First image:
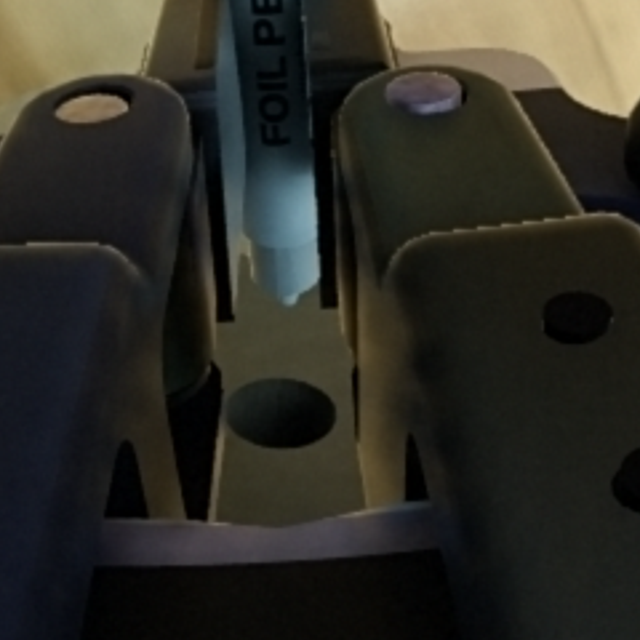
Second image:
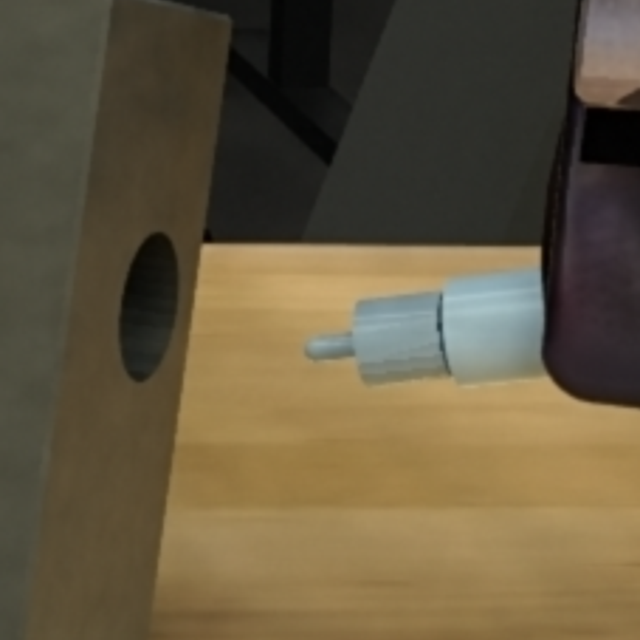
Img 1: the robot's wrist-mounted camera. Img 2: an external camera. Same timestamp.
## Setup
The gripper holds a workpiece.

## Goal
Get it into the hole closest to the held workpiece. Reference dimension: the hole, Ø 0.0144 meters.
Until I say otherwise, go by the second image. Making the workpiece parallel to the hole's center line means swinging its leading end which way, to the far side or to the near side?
Far side
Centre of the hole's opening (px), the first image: [280, 412]
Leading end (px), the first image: [288, 302]
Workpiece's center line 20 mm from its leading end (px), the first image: [281, 182]
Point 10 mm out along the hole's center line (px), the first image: [284, 351]
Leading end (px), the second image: [304, 350]
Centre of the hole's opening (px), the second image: [149, 307]
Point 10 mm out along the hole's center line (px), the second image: [247, 321]
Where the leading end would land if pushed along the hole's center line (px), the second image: [146, 327]
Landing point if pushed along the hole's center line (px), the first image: [281, 402]
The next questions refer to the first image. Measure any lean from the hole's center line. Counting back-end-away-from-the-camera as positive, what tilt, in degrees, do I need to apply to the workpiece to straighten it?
14 degrees
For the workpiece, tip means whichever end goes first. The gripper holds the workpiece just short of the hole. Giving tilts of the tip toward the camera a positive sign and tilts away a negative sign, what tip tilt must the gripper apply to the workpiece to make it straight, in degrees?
+14°
